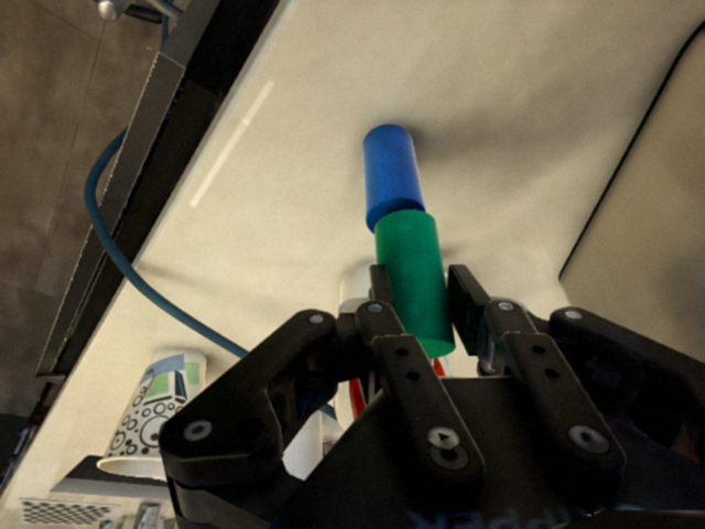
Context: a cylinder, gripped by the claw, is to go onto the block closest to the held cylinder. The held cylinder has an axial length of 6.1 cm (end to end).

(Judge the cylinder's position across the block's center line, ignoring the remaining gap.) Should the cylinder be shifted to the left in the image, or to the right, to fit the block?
It should be shifted to the left.

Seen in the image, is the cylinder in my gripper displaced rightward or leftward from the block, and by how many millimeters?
Rightward, 4 mm

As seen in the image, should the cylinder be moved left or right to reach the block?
Left

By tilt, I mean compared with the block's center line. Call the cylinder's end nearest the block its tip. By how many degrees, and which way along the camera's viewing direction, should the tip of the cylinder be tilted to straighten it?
9.7° away from the camera

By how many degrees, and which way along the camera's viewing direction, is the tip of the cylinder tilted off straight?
9.7° toward the camera

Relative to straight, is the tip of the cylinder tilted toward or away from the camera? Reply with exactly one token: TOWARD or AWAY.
TOWARD
